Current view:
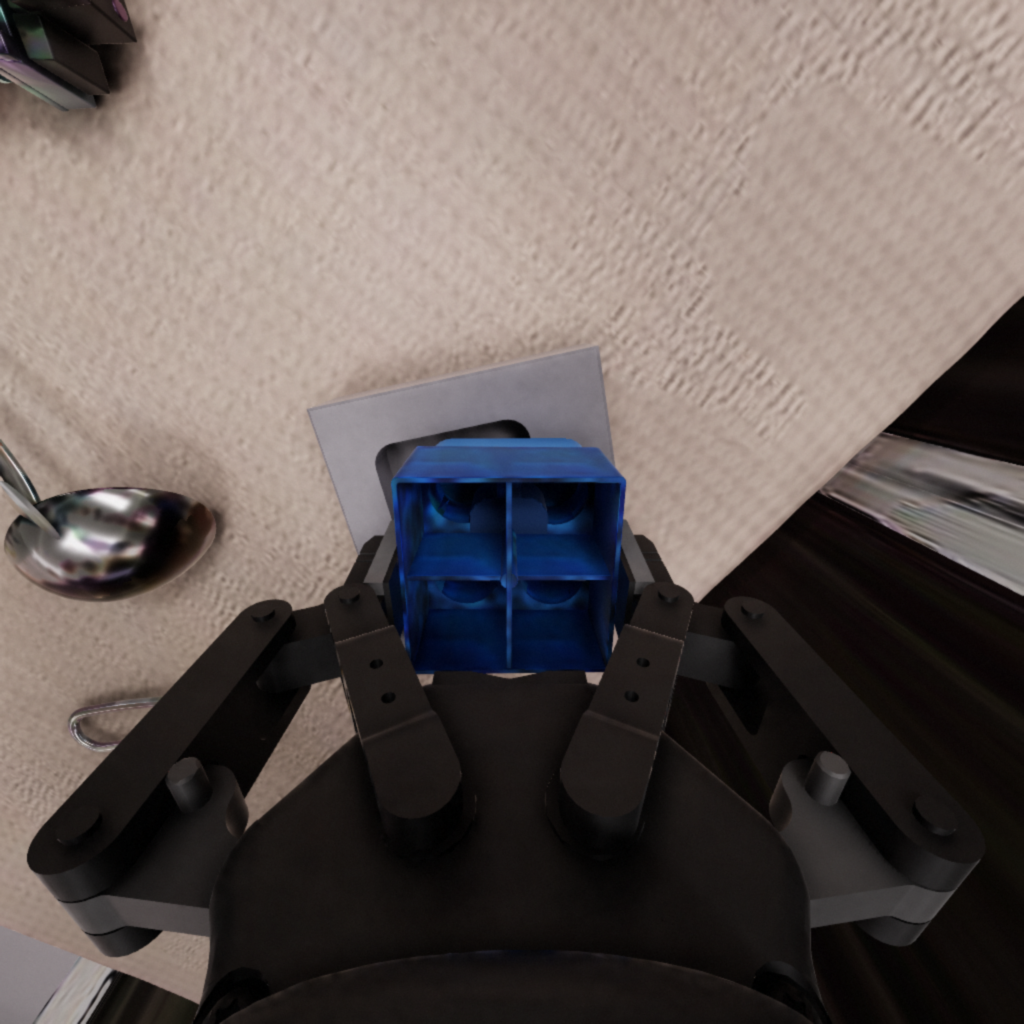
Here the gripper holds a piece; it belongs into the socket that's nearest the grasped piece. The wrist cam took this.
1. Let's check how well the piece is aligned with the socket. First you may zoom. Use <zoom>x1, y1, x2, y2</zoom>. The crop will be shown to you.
<zoom>230, 240, 710, 720</zoom>
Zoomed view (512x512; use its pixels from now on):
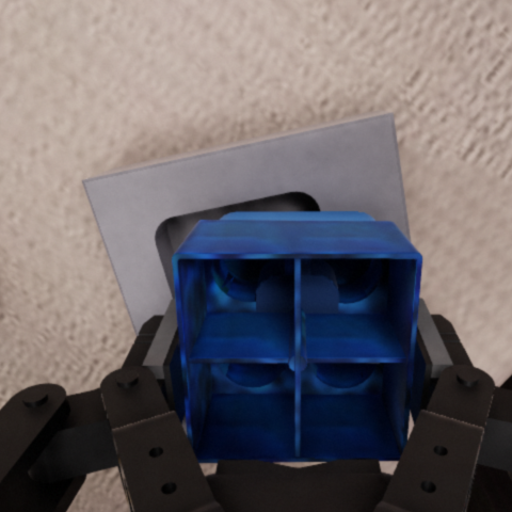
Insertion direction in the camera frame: [-0.01, -0.35, 0.94]
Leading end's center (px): (297, 292)
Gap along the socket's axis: 0.9 mm
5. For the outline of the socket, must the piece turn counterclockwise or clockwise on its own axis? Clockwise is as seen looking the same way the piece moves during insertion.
Counterclockwise
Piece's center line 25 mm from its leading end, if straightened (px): (297, 319)
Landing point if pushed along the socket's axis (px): (297, 291)
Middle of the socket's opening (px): (252, 285)
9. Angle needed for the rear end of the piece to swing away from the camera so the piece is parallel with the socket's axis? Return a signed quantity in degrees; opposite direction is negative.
0
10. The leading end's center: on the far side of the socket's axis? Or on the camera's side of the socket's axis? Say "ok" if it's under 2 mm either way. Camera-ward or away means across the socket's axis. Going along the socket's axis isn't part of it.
ok
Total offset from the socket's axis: 16.9 mm
